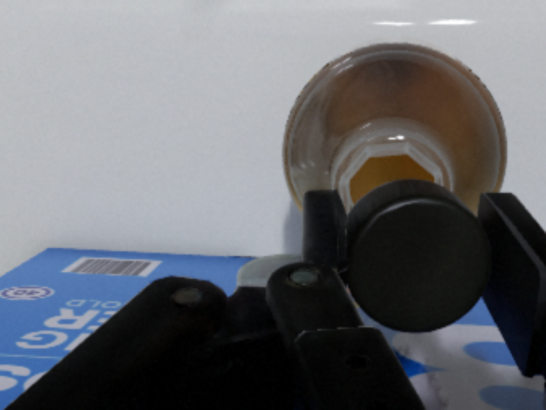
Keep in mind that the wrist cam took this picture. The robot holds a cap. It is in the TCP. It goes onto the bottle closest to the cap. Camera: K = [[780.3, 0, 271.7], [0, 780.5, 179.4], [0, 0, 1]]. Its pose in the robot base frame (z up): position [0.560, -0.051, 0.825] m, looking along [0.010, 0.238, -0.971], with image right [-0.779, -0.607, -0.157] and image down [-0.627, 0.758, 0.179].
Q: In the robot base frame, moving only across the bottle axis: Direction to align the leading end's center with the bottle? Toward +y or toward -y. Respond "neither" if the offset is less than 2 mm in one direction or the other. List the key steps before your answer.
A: Move to the right ≈ -3.6 mm, along [-0.79, -0.61, 0.00]
Move toward the bottom of the picture ≈ -8.0 mm, along [-0.61, 0.79, 0.00]
y: -3.6 × -0.61 + -8.0 × 0.79 = -4.1 mm
=> -y
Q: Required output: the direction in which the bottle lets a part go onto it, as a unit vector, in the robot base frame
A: [0.00, 0.00, -1.00]
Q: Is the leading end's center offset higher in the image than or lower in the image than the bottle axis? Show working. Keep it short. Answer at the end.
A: Leading end at x=407, y=246, bottle at x=392, y=200
Gap along the axis ≈ 9.3 mm
Pushed straight on, it lands at x=407, y=236
Its miss has a component of 34.9 px toward the bottom of the picture
Scale that way ≈ 4.35 px/mm
Offset = 34.9 / 4.35 = 8.0 mm
=> Lower
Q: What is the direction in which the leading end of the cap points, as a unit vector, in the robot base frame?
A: [0.15, 0.07, -0.99]
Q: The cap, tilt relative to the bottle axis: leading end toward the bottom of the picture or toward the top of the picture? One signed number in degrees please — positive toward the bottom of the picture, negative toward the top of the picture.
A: -2
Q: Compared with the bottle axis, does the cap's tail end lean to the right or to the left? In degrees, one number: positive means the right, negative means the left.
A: 9
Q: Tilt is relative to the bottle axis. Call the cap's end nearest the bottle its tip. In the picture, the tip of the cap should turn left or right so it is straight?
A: right
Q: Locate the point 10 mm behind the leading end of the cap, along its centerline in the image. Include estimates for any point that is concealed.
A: x=416, y=261
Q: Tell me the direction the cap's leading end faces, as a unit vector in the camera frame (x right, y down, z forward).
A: [-0.01, -0.21, 0.98]
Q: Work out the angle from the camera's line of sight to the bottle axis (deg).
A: 12
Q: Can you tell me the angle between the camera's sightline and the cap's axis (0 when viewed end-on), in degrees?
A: 20
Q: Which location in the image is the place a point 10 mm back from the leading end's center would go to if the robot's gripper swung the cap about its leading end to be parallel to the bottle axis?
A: x=408, y=259
